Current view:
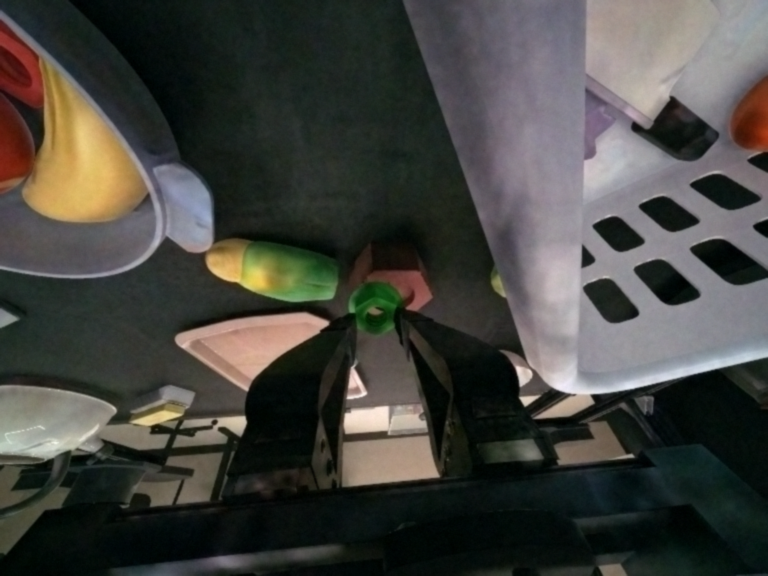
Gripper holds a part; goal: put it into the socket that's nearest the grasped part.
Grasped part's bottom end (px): [375, 305]
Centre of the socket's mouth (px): [392, 297]
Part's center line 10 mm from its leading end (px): [376, 314]
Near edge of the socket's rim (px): [390, 282]
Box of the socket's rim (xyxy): [369, 281, 414, 311]
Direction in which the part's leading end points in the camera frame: [-0.07, -0.44, 0.90]
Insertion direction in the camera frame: [-0.08, -0.74, 0.67]
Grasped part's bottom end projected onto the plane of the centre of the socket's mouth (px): [373, 278]

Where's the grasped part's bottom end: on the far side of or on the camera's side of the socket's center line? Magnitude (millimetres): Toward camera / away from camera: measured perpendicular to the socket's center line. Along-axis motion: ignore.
Camera's side, 23 mm

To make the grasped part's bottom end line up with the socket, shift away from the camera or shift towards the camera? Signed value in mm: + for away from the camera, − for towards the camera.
23

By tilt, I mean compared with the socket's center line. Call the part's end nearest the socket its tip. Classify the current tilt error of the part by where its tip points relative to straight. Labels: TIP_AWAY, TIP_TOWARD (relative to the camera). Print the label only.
TIP_AWAY

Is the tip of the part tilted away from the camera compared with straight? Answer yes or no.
yes
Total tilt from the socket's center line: 22 degrees
